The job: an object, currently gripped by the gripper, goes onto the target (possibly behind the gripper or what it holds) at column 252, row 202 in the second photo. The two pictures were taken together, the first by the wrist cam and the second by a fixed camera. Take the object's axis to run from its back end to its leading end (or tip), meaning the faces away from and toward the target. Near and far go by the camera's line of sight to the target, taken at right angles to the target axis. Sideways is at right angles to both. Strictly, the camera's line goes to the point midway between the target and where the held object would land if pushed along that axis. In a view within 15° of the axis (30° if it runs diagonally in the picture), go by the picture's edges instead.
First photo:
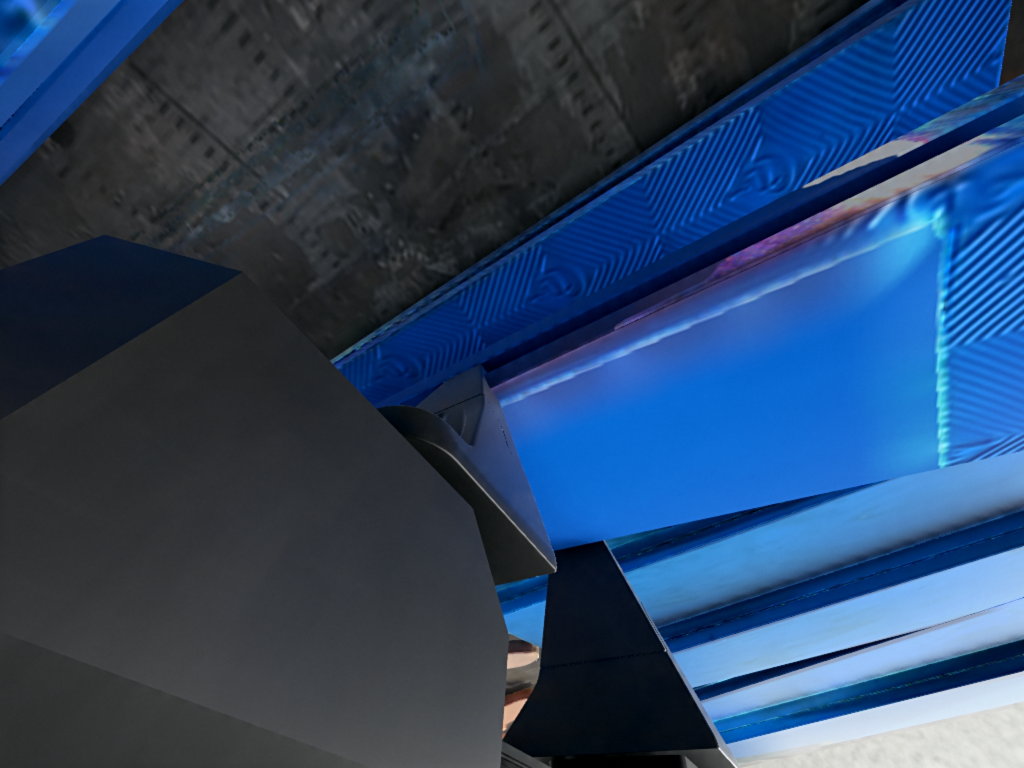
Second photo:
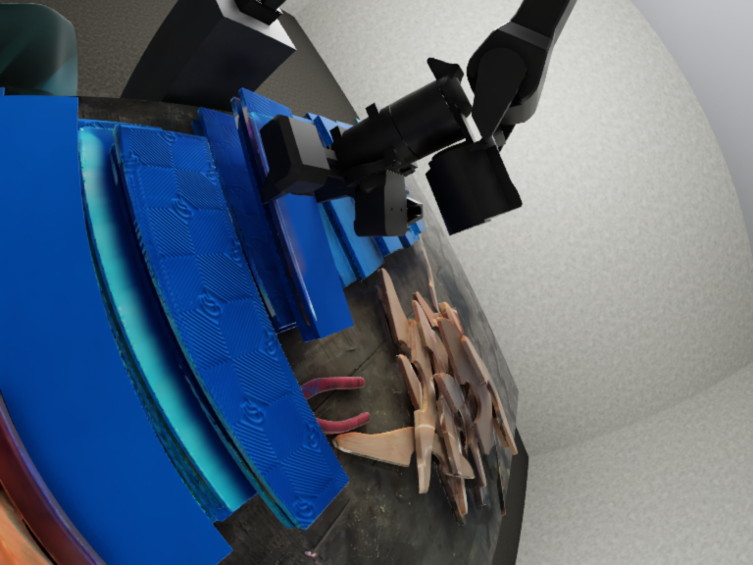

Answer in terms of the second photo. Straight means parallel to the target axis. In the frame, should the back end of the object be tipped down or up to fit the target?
up
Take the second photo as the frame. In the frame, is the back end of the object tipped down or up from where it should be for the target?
down
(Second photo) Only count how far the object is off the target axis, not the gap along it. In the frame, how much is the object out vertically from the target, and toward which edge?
27.6 mm, toward the bottom edge
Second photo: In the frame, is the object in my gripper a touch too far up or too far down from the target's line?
down
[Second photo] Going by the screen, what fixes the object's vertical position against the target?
Bring it higher
